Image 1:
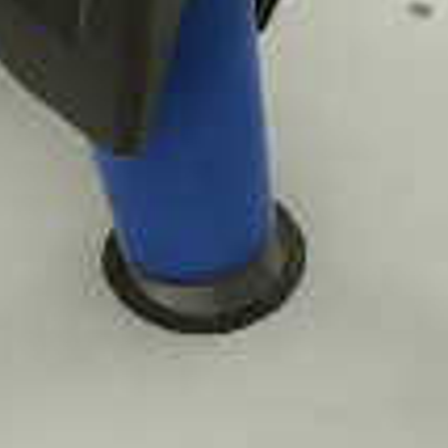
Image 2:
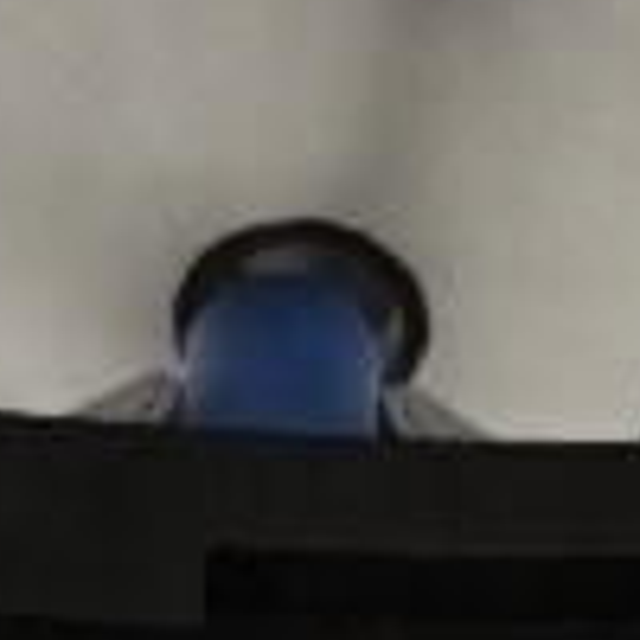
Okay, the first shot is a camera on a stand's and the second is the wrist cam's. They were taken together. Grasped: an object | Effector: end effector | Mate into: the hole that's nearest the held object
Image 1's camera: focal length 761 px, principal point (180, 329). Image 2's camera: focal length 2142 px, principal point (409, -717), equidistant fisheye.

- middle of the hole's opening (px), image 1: (205, 249)
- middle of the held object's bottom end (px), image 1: (197, 231)
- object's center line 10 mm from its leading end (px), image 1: (181, 154)
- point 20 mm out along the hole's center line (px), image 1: (204, 104)
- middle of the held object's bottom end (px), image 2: (282, 357)
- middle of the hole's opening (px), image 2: (302, 328)
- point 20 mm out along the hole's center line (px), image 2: (298, 454)
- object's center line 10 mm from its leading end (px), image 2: (279, 401)
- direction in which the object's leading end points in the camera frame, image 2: [-0.04, 0.12, 0.99]
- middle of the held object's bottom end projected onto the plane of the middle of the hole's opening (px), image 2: (283, 329)
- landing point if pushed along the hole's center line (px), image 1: (198, 260)

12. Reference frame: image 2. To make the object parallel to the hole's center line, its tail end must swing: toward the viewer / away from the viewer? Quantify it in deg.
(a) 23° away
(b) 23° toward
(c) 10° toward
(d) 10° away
d

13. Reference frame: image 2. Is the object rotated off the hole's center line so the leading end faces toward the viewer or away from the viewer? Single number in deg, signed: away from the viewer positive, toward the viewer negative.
+10

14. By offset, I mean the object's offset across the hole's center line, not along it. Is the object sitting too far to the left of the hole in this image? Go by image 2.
Yes

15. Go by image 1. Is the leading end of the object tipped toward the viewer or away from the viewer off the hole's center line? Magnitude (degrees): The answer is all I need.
6° toward
